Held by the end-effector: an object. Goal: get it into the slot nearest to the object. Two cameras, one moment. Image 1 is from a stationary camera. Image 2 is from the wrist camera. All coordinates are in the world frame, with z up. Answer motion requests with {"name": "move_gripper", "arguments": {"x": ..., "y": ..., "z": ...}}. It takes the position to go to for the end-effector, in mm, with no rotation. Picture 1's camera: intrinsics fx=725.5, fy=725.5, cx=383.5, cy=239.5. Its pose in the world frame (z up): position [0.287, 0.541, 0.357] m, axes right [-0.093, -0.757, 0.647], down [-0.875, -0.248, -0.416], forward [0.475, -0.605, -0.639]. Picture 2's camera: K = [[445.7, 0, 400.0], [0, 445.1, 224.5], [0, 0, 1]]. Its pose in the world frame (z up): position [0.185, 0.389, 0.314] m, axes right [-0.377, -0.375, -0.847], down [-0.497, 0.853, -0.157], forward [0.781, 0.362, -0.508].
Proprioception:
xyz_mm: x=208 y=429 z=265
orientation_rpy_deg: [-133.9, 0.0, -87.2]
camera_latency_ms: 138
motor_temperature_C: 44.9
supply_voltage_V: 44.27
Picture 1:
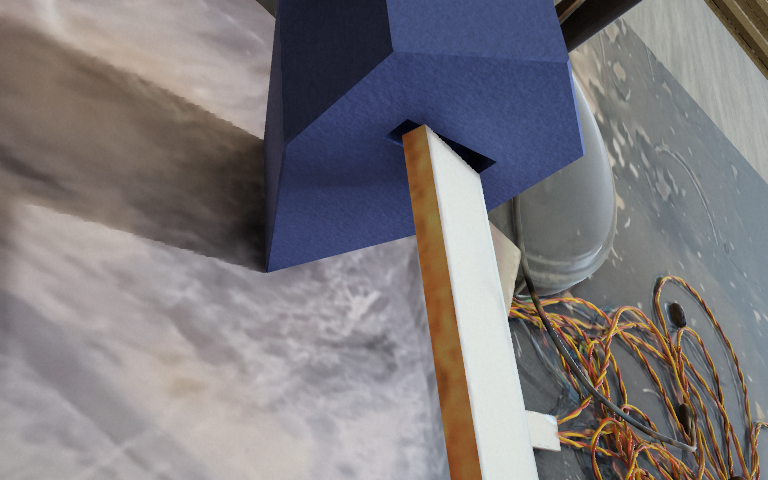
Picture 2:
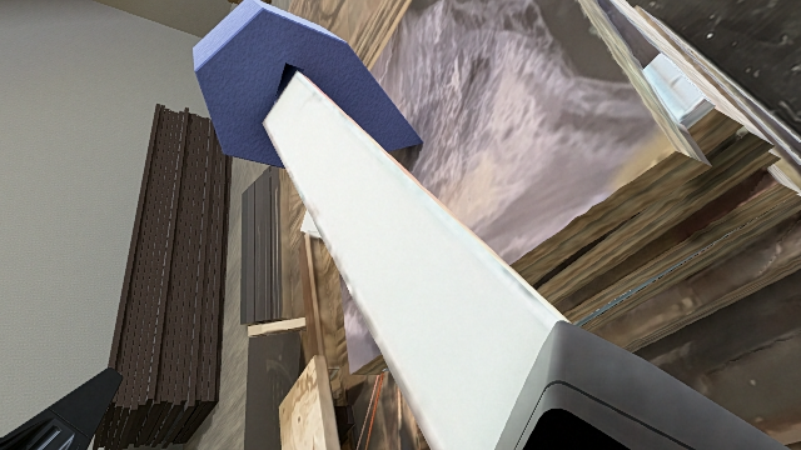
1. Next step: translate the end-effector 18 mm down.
{"name": "move_gripper", "arguments": {"x": 208, "y": 429, "z": 247}}
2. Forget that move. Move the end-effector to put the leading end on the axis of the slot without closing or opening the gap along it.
{"name": "move_gripper", "arguments": {"x": 208, "y": 429, "z": 265}}
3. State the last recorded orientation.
[-133.9, 0.0, -87.2]
